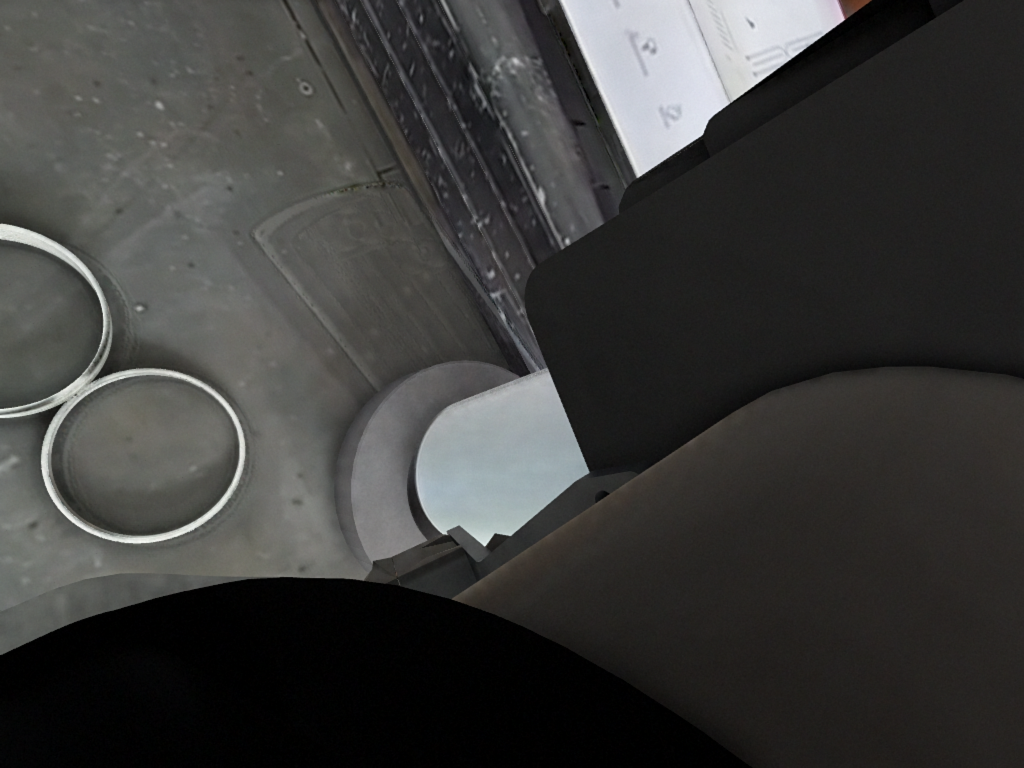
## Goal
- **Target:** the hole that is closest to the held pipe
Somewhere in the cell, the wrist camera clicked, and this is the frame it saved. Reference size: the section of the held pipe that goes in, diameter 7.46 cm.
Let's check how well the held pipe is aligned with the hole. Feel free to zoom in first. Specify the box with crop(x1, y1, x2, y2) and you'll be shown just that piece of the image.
crop(280, 300, 600, 620)
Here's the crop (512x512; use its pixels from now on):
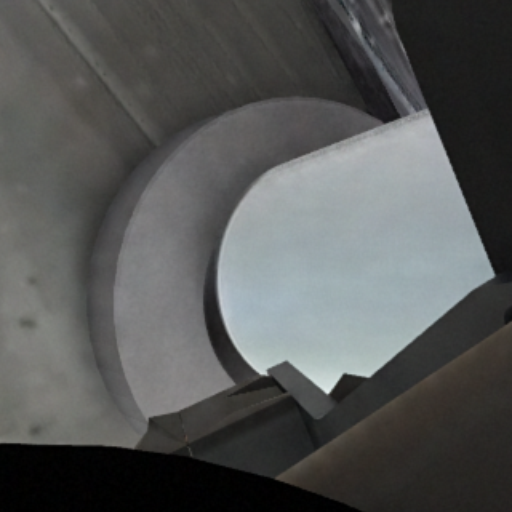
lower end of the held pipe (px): x=319, y=273
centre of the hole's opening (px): x=311, y=293
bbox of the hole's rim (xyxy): [203, 178, 407, 411]
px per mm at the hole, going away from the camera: 2.7
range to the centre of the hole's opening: 32.2 cm
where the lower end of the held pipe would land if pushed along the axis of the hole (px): x=308, y=273
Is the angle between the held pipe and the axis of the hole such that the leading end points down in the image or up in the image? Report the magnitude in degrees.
5° down
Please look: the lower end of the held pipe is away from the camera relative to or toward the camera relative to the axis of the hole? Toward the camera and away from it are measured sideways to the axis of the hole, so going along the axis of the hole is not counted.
toward
